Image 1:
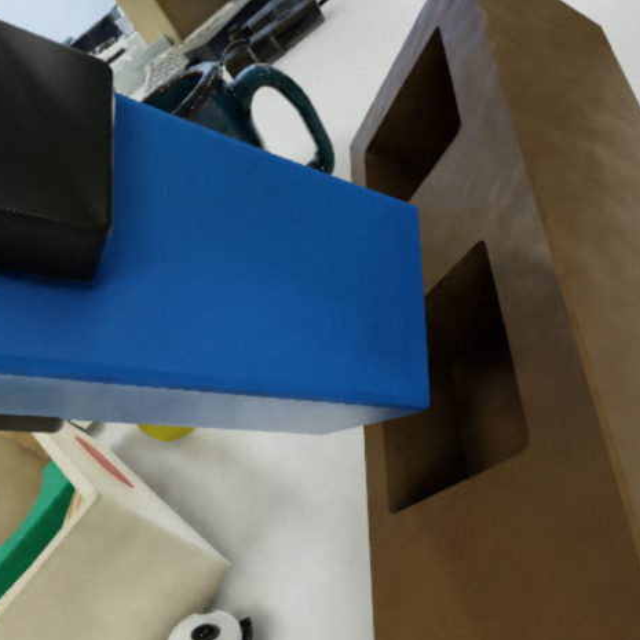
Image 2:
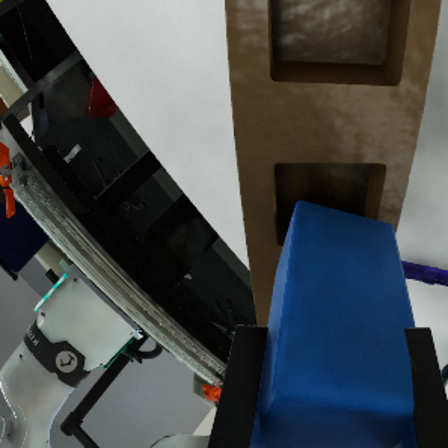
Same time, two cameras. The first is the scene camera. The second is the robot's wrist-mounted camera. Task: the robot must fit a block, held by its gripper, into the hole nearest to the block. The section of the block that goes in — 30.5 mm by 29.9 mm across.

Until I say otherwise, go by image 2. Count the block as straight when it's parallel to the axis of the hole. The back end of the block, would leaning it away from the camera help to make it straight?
Yes
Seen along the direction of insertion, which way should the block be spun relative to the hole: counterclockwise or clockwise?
It should be spun counterclockwise.
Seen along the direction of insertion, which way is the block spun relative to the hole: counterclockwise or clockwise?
It's spun clockwise.
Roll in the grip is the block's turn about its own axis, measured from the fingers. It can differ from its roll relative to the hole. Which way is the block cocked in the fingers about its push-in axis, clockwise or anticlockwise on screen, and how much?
clockwise, 15°
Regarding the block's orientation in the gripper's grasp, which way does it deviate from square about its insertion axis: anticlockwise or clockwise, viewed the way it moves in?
Clockwise
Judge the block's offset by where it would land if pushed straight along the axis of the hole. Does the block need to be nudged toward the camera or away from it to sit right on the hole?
Toward it
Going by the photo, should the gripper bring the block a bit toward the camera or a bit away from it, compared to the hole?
A bit toward the camera, 7.5 mm.
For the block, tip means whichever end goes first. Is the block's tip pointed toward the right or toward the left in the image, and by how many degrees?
Toward the right, 4°
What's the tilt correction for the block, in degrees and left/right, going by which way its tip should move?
4° left
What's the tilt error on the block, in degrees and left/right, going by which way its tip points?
4° right
